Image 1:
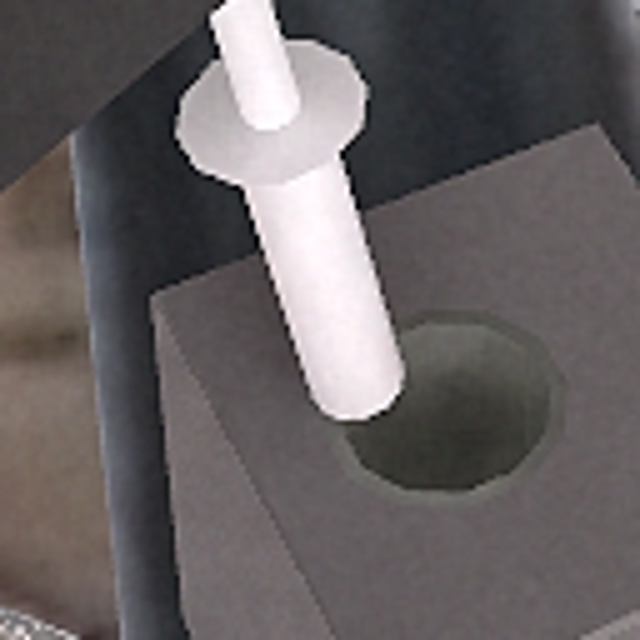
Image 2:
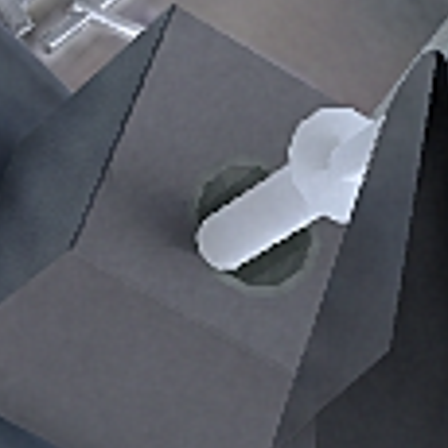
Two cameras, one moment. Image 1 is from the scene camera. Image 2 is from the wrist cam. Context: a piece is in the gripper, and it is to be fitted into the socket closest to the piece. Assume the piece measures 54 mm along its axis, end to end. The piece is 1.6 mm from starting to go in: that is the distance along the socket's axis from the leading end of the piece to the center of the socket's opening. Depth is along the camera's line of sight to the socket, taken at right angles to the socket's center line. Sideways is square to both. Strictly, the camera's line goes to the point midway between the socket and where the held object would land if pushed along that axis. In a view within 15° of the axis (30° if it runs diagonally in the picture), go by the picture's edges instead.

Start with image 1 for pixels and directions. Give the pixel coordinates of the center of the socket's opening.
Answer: [446, 406]
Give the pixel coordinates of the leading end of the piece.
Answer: [357, 382]
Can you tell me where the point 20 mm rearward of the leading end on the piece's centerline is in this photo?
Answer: [287, 160]
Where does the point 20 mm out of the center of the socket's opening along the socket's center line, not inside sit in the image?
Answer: [445, 183]
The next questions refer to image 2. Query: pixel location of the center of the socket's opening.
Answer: [254, 225]
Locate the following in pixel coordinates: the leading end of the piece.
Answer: [223, 241]
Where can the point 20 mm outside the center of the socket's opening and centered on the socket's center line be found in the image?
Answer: [375, 140]
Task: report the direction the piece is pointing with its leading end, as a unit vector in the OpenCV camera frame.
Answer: [-0.40, 0.39, 0.83]
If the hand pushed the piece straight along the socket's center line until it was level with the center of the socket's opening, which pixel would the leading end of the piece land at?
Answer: [215, 247]
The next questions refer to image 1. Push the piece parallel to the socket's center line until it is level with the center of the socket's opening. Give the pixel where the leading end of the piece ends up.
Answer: [358, 398]
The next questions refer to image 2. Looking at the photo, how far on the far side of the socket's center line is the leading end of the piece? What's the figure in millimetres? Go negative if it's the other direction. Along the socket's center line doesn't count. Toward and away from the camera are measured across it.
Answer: -4.6
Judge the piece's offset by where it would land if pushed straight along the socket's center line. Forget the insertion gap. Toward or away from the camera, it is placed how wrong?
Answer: Too much toward the camera
